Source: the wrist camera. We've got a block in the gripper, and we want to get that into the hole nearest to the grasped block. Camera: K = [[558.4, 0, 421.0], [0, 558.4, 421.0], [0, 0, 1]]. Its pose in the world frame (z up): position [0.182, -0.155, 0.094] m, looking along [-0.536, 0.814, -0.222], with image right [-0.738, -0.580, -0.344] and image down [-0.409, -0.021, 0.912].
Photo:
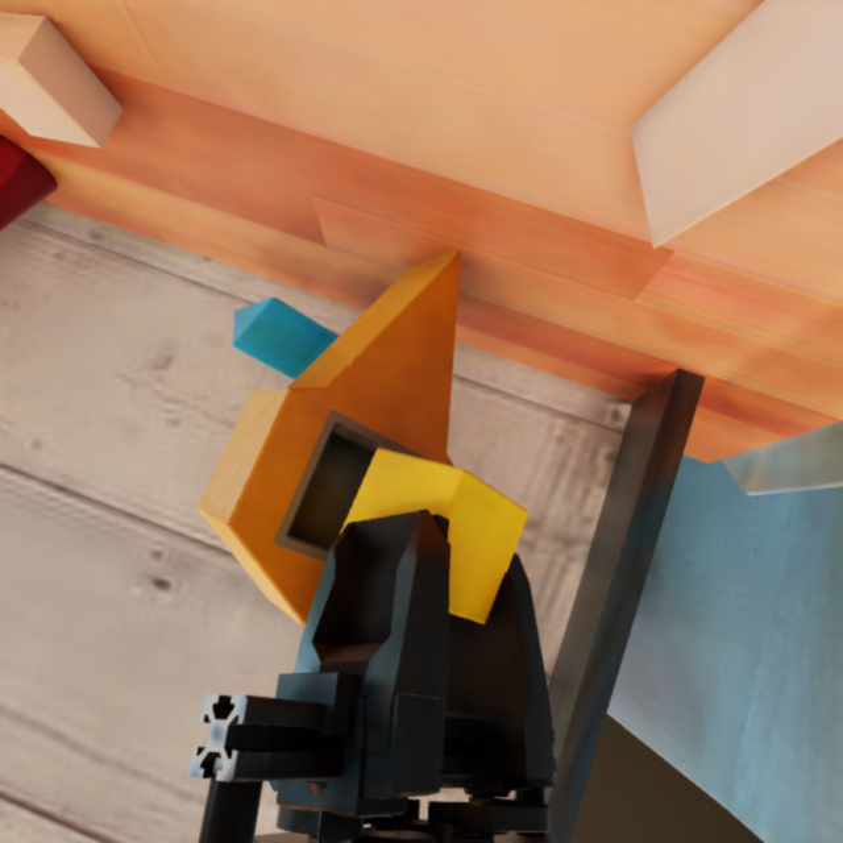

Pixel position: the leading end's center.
(390, 519)
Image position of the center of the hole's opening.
(361, 499)
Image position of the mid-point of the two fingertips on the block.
(436, 536)
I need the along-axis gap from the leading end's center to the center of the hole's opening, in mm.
17.0 mm
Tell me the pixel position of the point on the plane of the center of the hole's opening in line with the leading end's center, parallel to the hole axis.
(358, 509)
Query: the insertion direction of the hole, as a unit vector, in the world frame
[0.00, 1.00, 0.00]
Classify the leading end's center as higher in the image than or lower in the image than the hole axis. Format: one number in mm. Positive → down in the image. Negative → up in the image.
2.8
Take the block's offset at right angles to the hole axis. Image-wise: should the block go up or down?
Up
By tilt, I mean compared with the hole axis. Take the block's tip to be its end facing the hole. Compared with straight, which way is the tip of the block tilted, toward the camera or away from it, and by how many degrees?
Toward the camera, 12°
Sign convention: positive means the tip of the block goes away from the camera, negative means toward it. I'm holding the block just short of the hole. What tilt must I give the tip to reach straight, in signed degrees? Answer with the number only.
12
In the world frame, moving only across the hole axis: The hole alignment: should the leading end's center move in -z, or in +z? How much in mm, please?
-z, 2.8 mm
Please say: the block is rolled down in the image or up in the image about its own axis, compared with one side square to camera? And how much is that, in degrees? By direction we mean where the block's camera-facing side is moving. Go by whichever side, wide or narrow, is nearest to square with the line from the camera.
Up, 3°
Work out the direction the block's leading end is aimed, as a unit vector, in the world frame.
[0.21, 0.98, -0.03]
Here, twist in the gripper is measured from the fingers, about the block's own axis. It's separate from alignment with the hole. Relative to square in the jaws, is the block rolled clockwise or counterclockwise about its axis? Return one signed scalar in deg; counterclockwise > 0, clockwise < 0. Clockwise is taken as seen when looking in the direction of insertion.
0
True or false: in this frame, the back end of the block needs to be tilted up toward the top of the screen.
True
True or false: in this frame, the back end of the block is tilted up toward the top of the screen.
False
